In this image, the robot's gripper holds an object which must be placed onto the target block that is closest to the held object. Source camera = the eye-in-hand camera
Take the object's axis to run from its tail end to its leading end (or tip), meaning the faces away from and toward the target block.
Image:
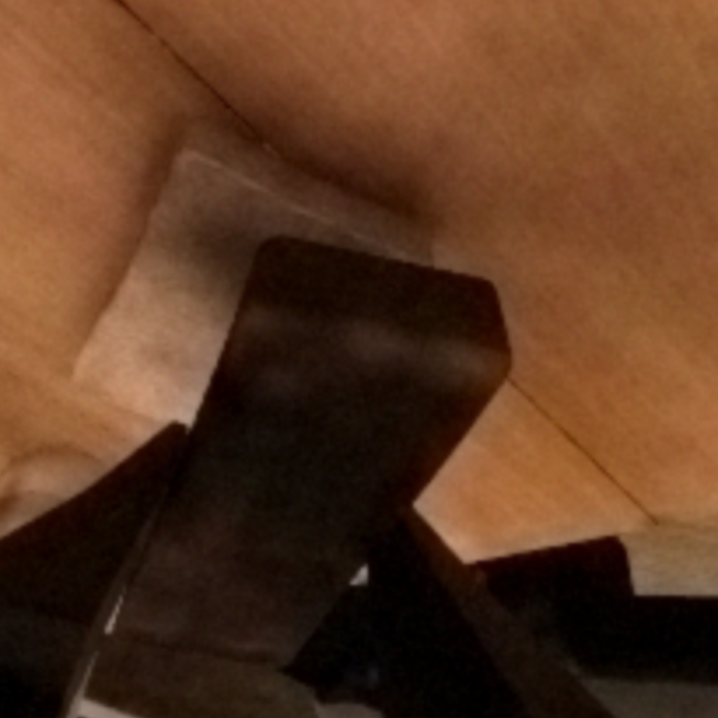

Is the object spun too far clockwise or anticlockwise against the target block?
anticlockwise

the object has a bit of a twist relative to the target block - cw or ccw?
ccw

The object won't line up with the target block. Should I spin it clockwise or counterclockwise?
Spin it 8° clockwise.

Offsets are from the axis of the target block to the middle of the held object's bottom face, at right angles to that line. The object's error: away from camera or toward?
Toward the camera.

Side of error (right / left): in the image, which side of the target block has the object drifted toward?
Right

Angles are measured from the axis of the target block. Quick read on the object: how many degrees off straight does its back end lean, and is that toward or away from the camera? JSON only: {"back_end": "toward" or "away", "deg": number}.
{"back_end": "toward", "deg": 11}

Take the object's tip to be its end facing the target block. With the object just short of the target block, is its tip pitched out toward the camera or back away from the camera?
Back away from the camera

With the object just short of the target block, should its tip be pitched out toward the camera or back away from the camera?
Out toward the camera
